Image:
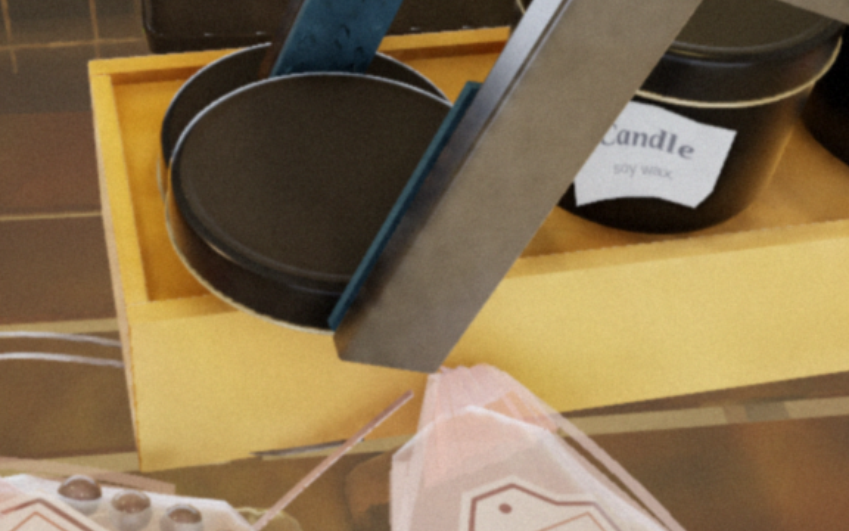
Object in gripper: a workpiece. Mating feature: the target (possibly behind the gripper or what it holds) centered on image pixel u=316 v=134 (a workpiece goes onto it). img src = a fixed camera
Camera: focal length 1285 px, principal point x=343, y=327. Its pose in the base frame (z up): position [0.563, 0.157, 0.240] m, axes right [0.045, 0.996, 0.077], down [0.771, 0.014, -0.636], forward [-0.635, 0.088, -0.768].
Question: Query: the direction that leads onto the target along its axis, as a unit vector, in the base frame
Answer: [0.00, 0.00, -1.00]
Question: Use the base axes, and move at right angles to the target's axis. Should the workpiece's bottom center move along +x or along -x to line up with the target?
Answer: -x
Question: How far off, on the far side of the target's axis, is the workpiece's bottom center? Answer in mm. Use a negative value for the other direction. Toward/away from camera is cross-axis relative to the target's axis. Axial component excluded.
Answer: -26.1
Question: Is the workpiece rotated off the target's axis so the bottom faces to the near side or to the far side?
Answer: Near side
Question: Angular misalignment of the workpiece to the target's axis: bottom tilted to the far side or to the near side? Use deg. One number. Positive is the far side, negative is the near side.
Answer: -4
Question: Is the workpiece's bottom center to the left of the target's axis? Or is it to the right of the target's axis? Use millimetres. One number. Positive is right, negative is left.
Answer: +6.0
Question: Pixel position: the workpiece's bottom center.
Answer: x=339, y=211
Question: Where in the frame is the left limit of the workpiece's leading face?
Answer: x=166, y=196
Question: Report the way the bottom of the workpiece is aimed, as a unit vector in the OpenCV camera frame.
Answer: [-0.07, 0.69, 0.72]
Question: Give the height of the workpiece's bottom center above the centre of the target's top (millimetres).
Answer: 4.1
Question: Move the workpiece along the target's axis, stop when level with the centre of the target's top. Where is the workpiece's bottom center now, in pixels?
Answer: x=337, y=226
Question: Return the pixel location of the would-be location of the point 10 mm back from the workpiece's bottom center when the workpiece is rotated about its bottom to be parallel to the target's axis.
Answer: x=343, y=174
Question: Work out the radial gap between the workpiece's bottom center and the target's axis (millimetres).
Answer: 26.8
